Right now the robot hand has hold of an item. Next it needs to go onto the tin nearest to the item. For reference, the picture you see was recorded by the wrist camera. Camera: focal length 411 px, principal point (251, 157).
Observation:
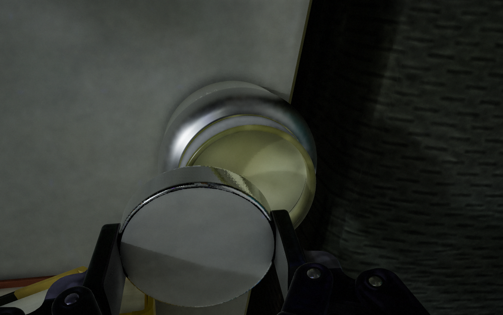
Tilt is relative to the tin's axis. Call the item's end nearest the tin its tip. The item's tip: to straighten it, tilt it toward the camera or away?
Away, by 5.9°.

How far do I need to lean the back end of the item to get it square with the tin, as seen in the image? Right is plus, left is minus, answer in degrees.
5.0°

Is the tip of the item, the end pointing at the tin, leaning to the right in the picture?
Yes

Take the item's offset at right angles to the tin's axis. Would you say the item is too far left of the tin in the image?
Yes

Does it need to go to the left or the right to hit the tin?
right

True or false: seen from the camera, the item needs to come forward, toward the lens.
True

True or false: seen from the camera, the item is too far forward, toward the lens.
False
